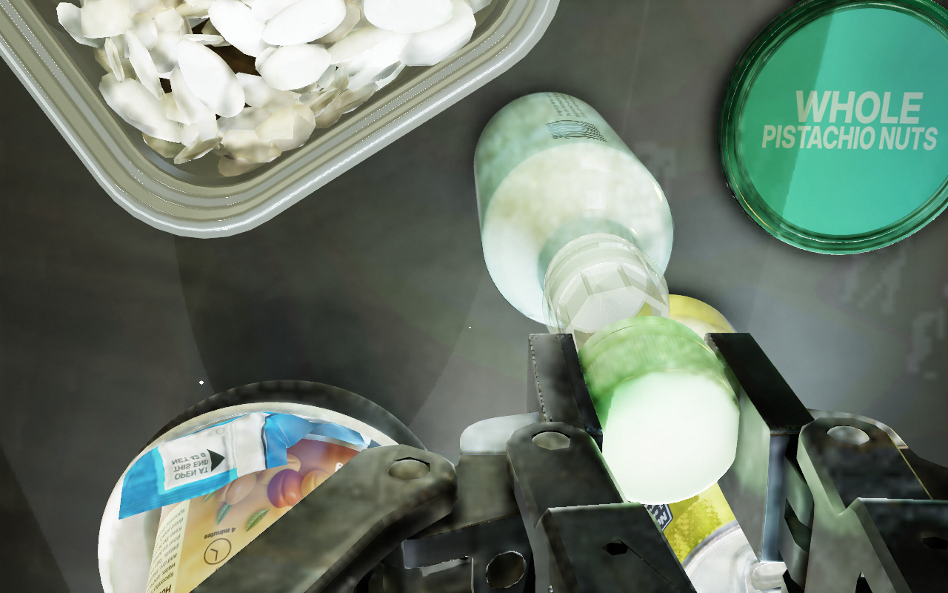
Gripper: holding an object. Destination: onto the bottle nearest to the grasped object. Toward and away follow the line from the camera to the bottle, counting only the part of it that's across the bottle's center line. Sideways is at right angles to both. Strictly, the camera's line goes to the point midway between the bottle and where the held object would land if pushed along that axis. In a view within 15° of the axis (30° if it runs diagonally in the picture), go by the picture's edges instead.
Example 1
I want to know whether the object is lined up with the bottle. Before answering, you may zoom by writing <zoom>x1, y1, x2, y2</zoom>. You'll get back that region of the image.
<zoom>470, 210, 740, 480</zoom>
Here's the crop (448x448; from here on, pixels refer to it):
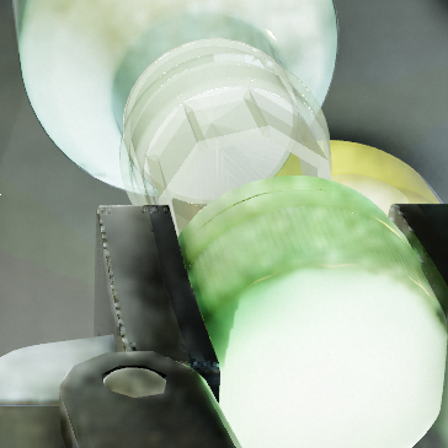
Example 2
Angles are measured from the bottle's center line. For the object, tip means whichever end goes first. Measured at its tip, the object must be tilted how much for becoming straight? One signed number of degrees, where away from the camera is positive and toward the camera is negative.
+4.3°
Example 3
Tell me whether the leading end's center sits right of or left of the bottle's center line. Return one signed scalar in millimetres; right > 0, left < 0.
0.2
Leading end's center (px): (283, 286)
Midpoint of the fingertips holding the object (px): (273, 293)
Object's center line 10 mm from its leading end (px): (303, 337)
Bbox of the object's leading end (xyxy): [159, 174, 407, 392]
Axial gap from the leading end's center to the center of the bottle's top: 20.7 mm
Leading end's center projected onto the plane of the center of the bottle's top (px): (250, 210)
